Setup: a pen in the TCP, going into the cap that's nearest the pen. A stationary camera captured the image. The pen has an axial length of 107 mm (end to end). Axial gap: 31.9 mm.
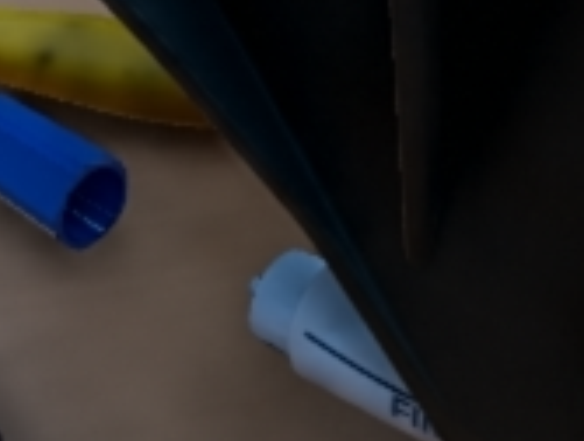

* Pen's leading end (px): (252, 283)
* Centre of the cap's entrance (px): (93, 205)
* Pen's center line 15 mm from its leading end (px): (339, 323)
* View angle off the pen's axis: 58 degrees
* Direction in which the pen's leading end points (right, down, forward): [-0.68, -0.34, 0.65]
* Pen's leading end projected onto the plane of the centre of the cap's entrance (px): (100, 188)
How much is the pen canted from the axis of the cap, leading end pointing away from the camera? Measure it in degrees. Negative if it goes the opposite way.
8
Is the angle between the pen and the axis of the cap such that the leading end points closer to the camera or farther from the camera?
Farther
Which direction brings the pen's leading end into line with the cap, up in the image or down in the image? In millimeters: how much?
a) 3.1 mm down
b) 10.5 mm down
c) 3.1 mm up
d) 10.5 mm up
a
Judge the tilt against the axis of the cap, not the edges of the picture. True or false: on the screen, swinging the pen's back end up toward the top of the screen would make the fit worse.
True
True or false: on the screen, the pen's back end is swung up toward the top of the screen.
True
